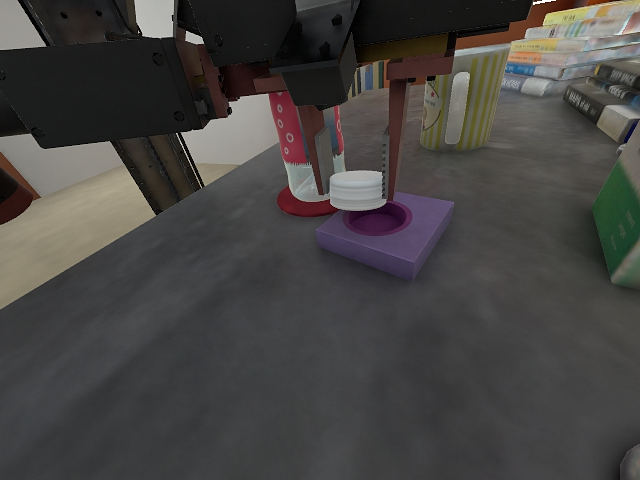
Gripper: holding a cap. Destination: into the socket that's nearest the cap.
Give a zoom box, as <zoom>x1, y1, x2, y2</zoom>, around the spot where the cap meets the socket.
<zoom>260, 130, 420, 290</zoom>
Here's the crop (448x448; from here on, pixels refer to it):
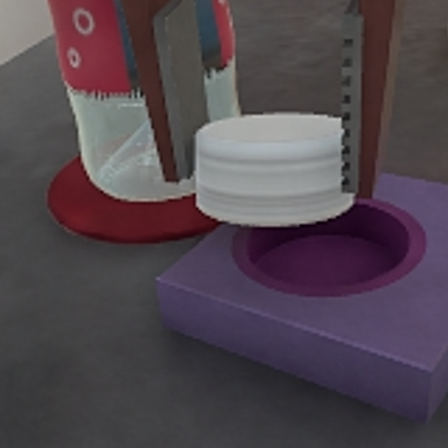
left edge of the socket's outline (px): [245, 244]
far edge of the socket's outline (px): [322, 201]
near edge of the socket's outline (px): [330, 287]
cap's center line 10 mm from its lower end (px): [273, 163]
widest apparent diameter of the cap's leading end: 156 px
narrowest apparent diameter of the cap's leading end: 45 px
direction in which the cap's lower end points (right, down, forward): [0.06, 0.91, 0.42]
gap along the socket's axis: 12.1 mm
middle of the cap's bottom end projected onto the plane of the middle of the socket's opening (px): [276, 242]
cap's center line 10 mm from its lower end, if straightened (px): [271, 166]

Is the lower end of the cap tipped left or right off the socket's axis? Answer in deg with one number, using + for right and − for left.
-3

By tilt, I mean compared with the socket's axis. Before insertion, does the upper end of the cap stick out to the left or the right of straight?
right

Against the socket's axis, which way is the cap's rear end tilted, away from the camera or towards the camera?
away

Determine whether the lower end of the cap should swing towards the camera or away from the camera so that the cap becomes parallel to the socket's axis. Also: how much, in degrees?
away, 12 degrees

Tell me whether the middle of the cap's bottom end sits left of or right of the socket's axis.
left
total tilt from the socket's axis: 13 degrees
